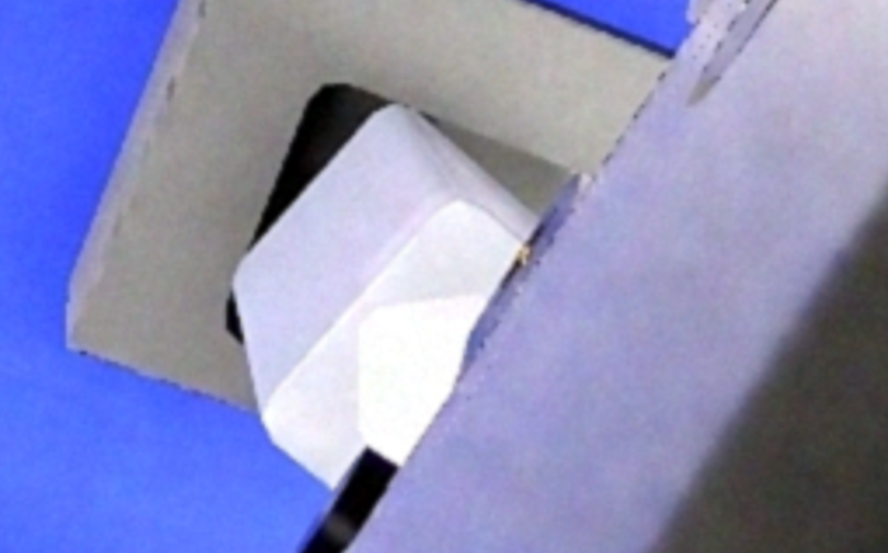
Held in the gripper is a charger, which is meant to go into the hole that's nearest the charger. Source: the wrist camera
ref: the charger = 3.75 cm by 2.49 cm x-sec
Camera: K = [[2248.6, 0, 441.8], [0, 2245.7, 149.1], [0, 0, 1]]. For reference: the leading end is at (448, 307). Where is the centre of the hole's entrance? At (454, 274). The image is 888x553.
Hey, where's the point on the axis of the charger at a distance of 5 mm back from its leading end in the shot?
(456, 321)
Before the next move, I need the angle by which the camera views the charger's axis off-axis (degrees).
17.8
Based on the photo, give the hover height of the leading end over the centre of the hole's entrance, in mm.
9
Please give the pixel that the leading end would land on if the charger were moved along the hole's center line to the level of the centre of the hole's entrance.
(434, 284)
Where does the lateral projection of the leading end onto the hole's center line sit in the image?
(469, 296)
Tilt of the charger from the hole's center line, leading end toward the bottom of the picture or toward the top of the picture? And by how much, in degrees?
1.1° up
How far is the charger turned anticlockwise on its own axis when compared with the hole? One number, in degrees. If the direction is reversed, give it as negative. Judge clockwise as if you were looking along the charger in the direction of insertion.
-19.9
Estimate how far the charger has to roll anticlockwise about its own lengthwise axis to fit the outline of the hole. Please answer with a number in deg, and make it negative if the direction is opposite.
19.9
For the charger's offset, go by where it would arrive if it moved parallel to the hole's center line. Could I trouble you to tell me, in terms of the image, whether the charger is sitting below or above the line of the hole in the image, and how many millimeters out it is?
Below, 1 mm
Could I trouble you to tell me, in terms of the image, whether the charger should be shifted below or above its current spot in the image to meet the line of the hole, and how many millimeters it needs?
Above, 1 mm
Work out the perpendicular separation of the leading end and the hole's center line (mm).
2
